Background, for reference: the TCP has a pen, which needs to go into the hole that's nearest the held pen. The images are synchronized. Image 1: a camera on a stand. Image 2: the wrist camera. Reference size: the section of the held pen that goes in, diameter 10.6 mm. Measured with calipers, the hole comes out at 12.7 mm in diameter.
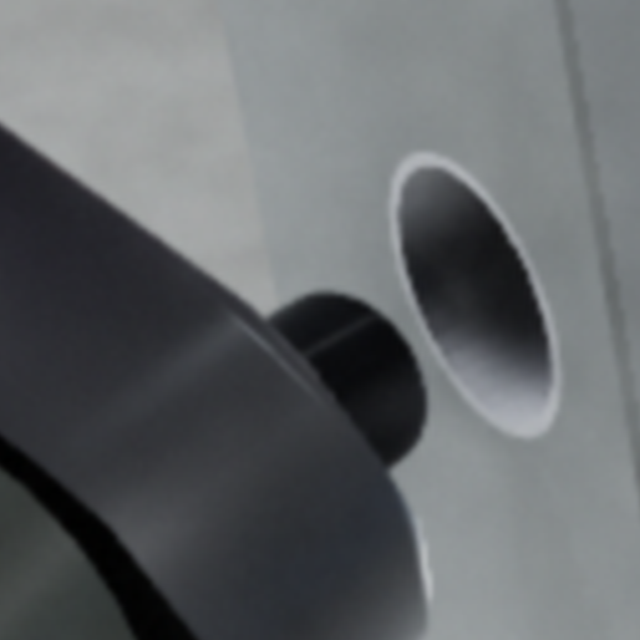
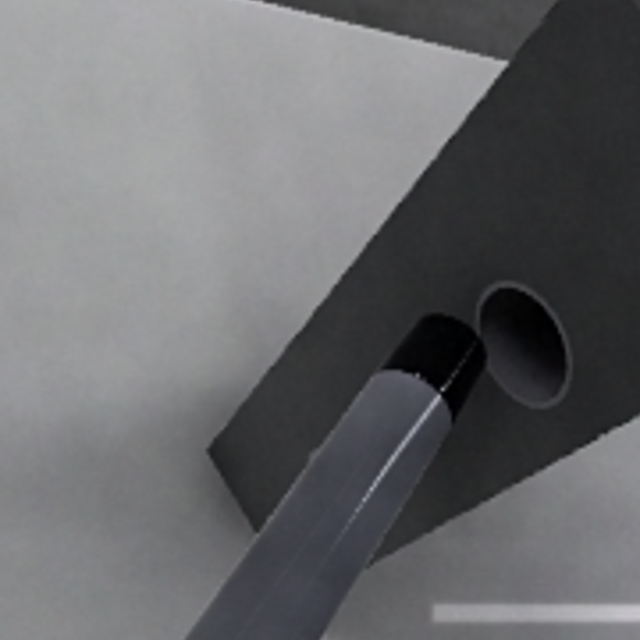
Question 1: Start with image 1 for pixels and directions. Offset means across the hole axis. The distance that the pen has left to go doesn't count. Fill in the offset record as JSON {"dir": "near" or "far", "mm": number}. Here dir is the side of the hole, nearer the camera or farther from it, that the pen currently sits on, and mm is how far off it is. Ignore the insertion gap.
{"dir": "far", "mm": 5.8}
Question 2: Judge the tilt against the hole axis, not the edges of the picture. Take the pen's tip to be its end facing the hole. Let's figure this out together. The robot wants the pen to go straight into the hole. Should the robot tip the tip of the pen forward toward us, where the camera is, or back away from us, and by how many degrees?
Forward toward us, 21.9 degrees.
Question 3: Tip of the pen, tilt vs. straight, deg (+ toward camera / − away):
-21.9°
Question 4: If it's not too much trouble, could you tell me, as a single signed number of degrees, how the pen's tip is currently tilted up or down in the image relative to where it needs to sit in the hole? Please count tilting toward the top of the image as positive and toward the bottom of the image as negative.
+7.9°
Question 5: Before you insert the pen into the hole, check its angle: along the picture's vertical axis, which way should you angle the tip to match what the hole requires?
Down
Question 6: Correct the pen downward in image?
No
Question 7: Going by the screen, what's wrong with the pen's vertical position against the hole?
It's low
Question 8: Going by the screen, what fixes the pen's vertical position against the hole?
Bring it higher
